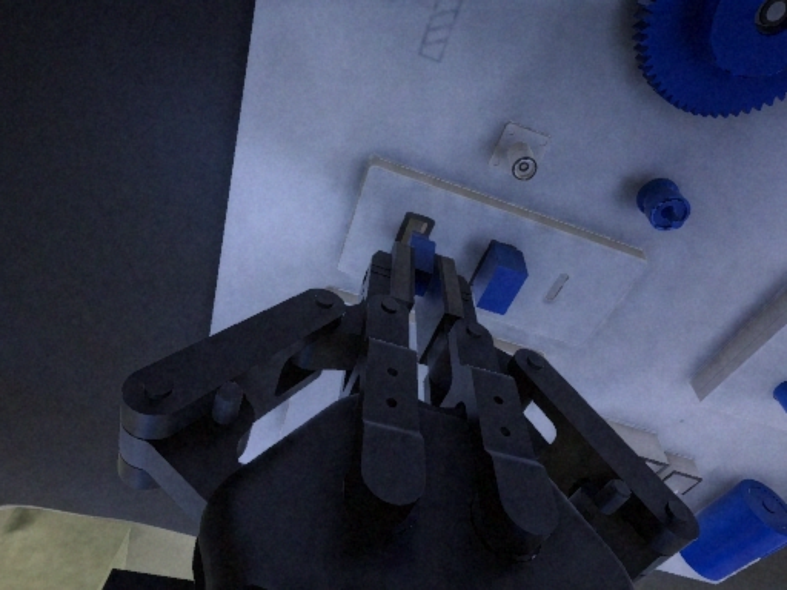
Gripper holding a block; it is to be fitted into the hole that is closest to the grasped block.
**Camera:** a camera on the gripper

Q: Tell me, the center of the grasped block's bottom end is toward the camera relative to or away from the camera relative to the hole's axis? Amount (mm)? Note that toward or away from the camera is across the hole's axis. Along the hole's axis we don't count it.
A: 2.8 mm away
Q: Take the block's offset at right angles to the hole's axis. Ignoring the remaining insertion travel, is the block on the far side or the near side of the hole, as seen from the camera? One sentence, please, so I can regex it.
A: It is on the far side.
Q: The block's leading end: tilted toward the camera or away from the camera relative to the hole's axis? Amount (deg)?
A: 10° away
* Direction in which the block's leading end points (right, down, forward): [-0.02, -0.46, 0.89]
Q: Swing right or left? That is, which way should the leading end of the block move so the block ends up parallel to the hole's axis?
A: Right
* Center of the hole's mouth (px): [411, 240]
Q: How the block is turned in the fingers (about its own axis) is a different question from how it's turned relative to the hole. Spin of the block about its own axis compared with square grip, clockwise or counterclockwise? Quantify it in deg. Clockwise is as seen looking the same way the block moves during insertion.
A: 1° counterclockwise
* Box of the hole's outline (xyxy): [394, 217, 428, 262]
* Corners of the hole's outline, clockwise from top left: [410, 217], [428, 223], [411, 262], [394, 257]
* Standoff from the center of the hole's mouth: 4.6 mm
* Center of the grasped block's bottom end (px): [412, 253]
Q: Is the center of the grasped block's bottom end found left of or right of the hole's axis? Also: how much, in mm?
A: 1.0 mm right
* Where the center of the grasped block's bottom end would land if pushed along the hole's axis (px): [413, 247]
